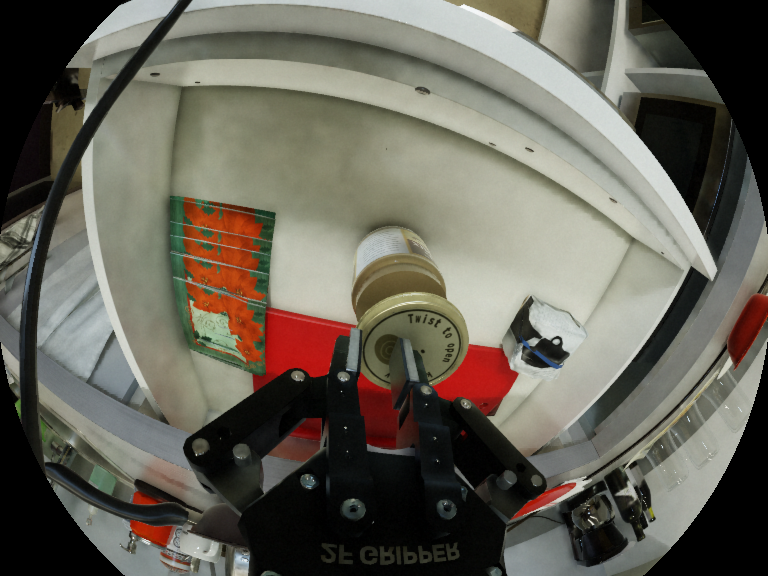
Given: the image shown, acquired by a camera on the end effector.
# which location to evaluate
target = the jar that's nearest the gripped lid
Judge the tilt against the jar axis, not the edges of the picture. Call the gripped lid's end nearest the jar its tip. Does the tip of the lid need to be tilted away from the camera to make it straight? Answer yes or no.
no

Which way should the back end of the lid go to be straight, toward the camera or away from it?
Away from the camera, by 6°.

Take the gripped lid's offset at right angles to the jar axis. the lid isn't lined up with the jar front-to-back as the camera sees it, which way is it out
back, away from the camera

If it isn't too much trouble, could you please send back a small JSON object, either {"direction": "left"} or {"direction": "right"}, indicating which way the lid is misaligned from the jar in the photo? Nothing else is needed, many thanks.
{"direction": "right"}
